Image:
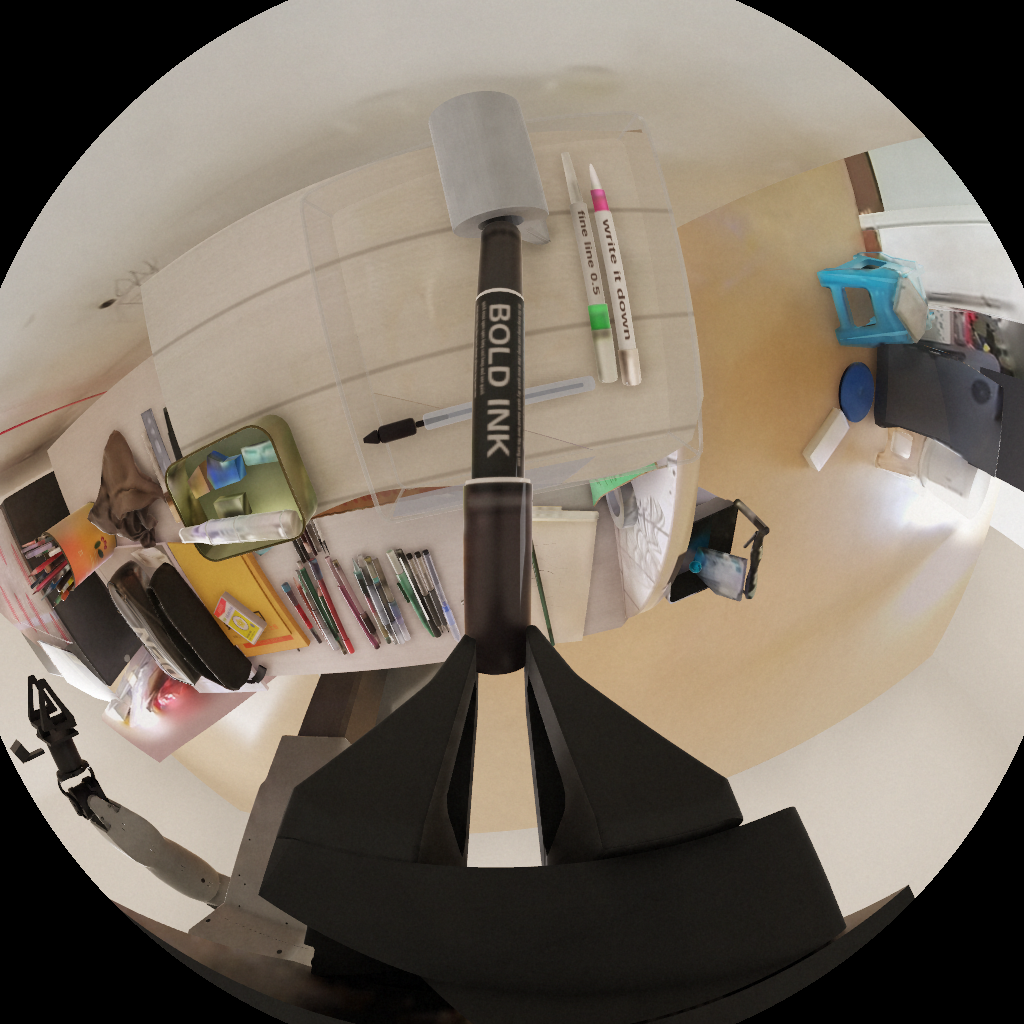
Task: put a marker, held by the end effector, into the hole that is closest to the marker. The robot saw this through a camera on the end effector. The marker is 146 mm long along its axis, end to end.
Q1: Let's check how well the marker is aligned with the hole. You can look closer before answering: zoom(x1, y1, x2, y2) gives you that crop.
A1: zoom(400, 140, 630, 370)
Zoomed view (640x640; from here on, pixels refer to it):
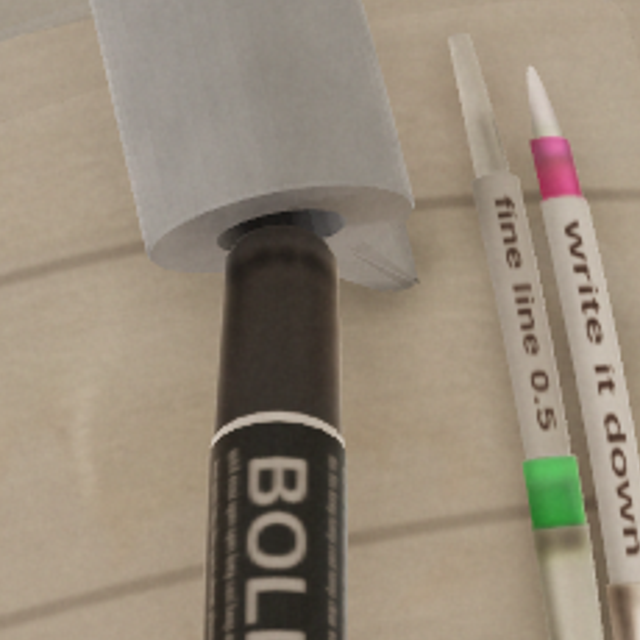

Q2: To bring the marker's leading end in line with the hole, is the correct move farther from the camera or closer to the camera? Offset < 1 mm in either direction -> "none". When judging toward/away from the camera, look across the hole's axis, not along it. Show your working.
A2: Leading end at (283, 251), hole at (281, 231)
Gap along the axis ≈ 4.6 mm
Pushed straight in, it lands at (276, 220)
Its miss has a component of 11.9 px closer to the camera
Scale that way ≈ 2.11 px/mm
Offset = 11.9 / 2.11 = 5.6 mm
=> Farther

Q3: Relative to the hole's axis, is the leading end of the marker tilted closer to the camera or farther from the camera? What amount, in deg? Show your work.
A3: If it were straight, the marker would be seen about 74° from end-on
It's seen about 47° from end-on
Its rear end leans 74 - 47 = 27° closer to the camera, so its leading end points farther from the camera
=> 27 degrees farther

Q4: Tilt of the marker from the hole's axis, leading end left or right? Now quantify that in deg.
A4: 9 degrees right
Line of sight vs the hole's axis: 73 degrees
